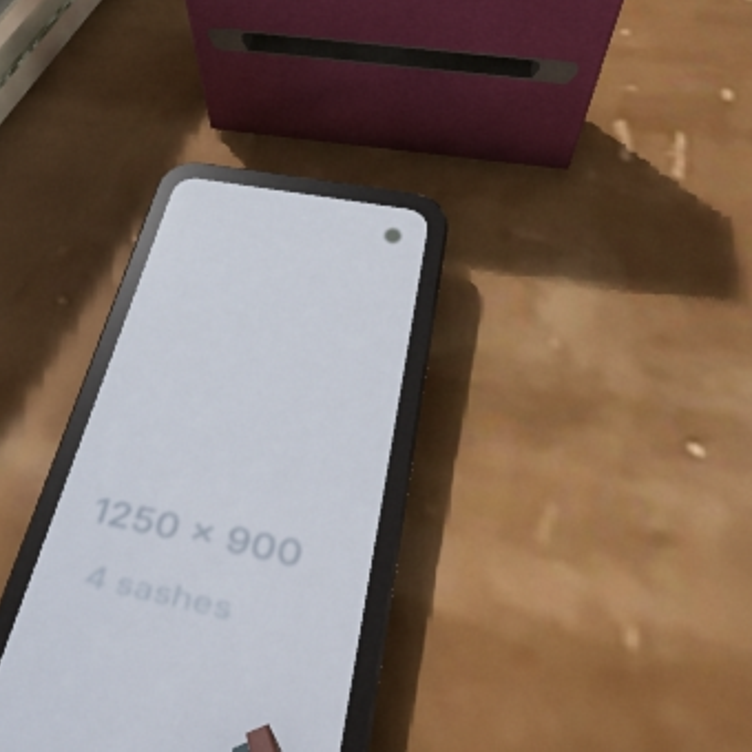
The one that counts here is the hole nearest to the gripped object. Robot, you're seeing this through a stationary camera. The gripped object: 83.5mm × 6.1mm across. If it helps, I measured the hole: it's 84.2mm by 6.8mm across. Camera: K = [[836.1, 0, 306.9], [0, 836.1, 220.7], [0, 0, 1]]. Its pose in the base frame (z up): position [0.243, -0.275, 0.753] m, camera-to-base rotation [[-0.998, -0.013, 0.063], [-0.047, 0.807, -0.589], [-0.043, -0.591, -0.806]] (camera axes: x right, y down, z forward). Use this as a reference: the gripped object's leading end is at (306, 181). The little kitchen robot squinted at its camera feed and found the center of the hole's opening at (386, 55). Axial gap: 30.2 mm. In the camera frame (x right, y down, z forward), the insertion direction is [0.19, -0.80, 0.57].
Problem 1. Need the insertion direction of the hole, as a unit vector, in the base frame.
[-0.14, -0.99, 0.00]
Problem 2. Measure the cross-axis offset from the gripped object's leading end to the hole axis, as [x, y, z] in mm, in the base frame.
[-18.2, 2.6, 23.2]
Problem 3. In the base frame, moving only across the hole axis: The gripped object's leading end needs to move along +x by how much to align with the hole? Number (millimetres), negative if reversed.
-18.2
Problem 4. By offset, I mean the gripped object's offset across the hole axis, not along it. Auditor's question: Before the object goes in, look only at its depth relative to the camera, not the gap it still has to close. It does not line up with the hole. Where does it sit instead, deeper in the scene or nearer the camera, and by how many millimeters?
Deeper in the scene, 25.8 mm
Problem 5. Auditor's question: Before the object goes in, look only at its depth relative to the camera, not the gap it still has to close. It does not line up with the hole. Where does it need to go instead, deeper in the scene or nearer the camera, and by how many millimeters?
Nearer the camera, 25.8 mm
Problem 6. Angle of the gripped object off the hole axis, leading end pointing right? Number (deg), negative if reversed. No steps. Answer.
1
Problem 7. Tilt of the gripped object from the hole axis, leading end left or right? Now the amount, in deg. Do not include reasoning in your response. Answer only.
right, 1 degree
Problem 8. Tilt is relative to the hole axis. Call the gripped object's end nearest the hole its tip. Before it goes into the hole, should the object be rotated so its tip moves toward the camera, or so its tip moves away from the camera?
It should be rotated so its tip moves away from the camera.
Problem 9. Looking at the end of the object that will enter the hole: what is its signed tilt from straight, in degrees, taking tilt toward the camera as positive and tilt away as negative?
4°
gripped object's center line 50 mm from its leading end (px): (264, 338)
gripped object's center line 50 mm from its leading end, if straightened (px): (269, 333)
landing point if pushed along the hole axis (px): (324, 105)
